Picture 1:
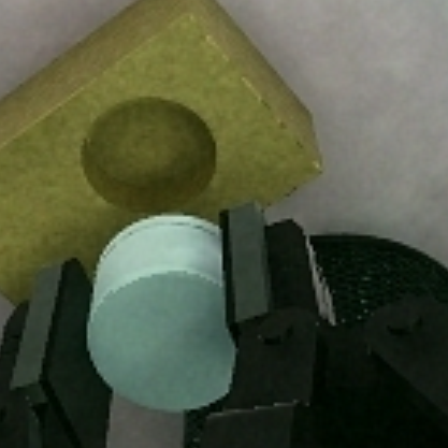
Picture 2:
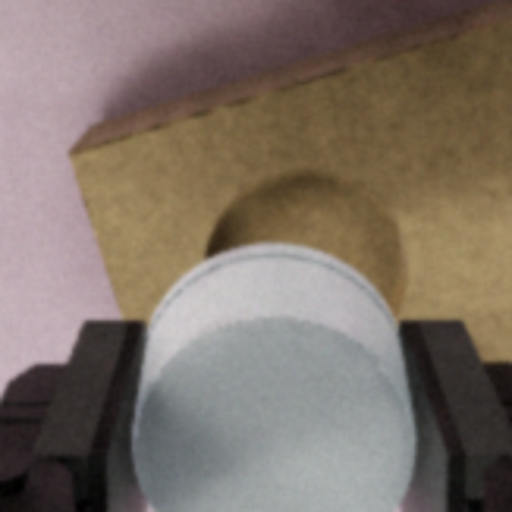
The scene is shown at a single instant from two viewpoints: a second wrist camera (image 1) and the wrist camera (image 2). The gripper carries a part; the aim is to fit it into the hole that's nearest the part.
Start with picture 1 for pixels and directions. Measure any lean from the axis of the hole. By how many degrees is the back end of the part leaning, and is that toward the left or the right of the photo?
2.8°, toward the left.

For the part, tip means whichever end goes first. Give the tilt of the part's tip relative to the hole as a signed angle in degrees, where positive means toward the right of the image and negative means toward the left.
+2.8°

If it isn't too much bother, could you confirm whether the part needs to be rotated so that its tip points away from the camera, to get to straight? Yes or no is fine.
No

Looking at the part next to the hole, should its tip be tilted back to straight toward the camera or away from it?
Its tip should be tilted back toward the camera.

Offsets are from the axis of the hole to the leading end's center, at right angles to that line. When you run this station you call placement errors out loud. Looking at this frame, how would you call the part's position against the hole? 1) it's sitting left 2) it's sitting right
2
